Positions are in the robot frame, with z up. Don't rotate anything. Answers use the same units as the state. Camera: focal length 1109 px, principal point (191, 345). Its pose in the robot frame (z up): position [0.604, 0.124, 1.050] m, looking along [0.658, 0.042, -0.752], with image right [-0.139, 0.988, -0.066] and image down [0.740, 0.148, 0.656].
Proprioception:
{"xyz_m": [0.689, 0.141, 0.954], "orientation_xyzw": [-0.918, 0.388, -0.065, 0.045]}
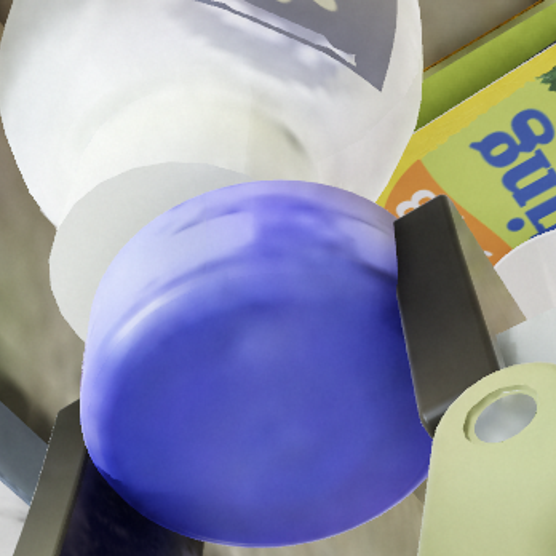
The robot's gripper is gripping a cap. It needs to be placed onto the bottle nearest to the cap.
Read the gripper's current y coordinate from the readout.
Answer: 0.141 m
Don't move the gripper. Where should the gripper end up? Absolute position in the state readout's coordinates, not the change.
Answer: [0.689, 0.141, 0.954]
